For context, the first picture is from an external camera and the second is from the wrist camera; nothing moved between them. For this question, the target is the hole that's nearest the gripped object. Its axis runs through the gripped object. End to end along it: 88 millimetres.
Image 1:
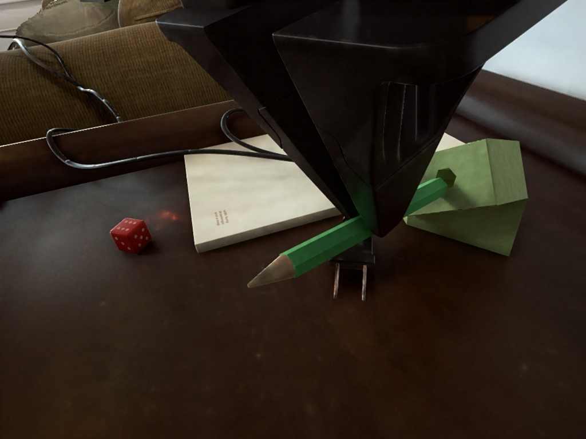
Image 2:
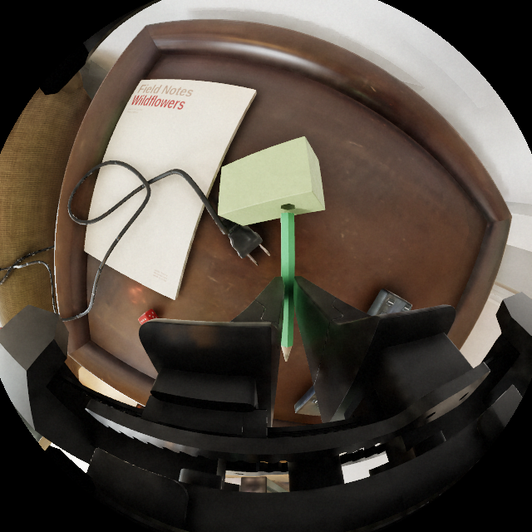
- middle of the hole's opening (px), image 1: [445, 178]
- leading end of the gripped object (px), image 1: [438, 186]
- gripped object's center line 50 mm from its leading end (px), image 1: [350, 232]
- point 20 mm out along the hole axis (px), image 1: [418, 180]
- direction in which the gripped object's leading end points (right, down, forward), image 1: [0.77, -0.34, 0.55]
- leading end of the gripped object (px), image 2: [287, 213]
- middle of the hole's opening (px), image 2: [288, 206]
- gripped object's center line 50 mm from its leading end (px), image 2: [287, 304]
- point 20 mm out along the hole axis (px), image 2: [289, 243]
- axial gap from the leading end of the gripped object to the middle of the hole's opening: 2 mm
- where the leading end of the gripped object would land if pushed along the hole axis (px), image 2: [287, 209]
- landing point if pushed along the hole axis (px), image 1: [441, 186]
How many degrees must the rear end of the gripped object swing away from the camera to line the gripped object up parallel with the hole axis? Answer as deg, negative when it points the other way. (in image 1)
-6
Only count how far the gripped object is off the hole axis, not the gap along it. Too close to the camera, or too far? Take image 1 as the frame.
Too far.
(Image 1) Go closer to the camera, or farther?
Closer.
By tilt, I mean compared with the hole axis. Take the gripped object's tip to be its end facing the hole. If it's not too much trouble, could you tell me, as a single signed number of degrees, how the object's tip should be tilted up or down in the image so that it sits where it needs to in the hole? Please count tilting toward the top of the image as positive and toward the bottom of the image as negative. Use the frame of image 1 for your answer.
-13°
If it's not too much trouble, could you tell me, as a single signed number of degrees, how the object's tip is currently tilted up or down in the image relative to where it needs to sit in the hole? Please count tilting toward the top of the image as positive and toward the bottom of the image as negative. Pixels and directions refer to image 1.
+13°
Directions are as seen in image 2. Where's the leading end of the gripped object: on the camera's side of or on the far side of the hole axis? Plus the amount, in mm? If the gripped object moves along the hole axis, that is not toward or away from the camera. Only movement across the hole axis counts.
far side, 3 mm
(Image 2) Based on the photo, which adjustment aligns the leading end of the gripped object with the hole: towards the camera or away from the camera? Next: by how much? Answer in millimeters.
towards, 3 mm
